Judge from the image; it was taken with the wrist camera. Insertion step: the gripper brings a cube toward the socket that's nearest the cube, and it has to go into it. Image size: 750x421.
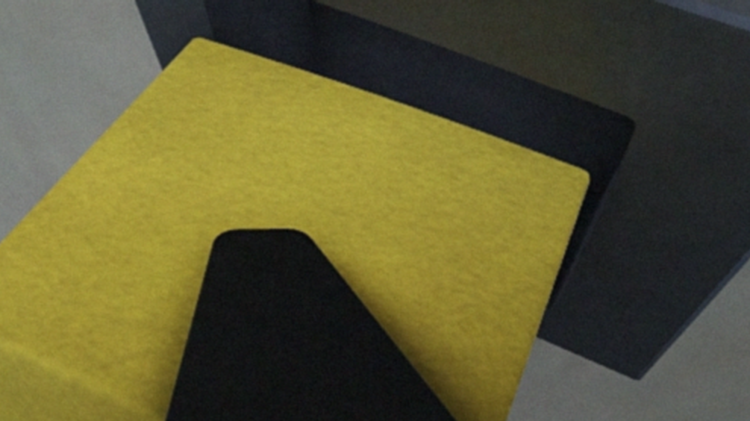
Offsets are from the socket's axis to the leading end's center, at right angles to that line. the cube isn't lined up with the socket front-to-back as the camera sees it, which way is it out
back, away from the camera

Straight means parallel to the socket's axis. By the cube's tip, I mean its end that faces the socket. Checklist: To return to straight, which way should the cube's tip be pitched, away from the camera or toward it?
The tip should be pitched 19° toward the camera.

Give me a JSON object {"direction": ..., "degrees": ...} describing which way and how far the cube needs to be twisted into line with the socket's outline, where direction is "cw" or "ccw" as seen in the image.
{"direction": "ccw", "degrees": 2}
